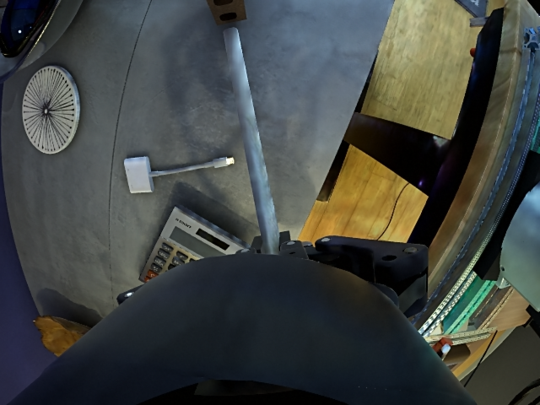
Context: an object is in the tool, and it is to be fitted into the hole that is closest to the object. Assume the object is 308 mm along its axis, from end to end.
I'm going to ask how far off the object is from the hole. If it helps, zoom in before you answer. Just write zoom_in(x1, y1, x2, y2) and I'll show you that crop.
zoom_in(180, 0, 280, 100)
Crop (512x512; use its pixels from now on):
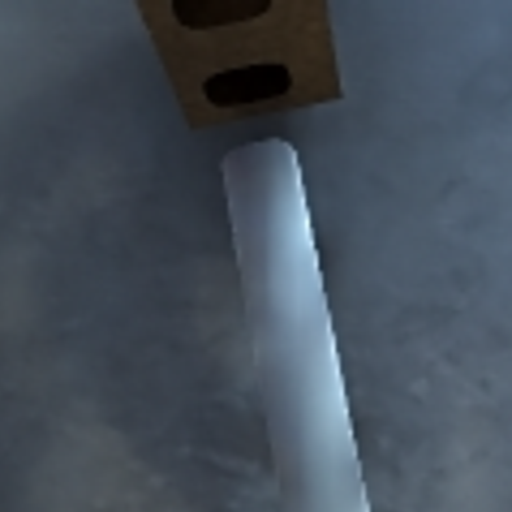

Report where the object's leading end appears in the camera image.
[258, 156]

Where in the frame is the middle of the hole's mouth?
[247, 85]

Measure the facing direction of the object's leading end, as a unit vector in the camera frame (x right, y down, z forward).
[-0.20, -0.98, -0.06]

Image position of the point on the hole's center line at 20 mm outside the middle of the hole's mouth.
[267, 195]

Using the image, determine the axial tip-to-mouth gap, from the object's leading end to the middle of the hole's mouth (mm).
10.2 mm

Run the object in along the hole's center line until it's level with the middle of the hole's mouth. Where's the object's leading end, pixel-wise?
[248, 102]

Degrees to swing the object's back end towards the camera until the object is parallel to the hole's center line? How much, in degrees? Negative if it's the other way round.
-9

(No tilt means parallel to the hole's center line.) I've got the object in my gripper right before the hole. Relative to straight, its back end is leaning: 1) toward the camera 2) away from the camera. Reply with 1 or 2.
1

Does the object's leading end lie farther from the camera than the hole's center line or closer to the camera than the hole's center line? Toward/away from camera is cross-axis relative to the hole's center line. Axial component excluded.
Farther

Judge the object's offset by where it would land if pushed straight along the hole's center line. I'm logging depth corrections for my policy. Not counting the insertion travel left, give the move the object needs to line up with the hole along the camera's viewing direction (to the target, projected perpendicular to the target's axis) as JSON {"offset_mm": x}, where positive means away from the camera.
{"offset_mm": -5.3}
